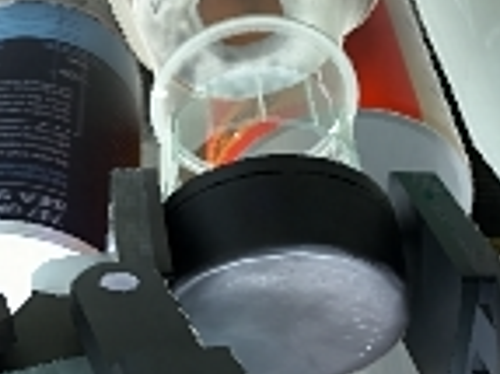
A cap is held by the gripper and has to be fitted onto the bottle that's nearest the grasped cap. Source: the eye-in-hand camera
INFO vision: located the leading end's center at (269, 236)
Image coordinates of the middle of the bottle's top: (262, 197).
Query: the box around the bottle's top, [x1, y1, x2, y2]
[161, 115, 366, 270]
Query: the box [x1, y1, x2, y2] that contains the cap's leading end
[147, 150, 395, 307]
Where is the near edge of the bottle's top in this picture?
(251, 115)
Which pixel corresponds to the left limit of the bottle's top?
(161, 209)
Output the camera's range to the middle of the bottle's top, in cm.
17.8 cm
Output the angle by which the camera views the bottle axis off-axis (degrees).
40
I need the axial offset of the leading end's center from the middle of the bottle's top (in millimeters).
10.0
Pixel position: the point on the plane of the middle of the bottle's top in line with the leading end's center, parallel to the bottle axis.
(264, 196)
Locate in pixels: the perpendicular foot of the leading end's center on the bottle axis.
(267, 236)
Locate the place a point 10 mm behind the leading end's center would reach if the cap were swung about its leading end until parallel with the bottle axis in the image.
(275, 279)
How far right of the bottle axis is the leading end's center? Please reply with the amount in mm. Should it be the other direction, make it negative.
0.4
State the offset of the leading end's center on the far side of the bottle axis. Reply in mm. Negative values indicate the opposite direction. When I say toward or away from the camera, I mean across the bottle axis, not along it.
-0.1
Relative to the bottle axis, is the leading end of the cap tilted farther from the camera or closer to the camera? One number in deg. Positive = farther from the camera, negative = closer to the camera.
-8
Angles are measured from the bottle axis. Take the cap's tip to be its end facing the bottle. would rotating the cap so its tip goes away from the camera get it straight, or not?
yes
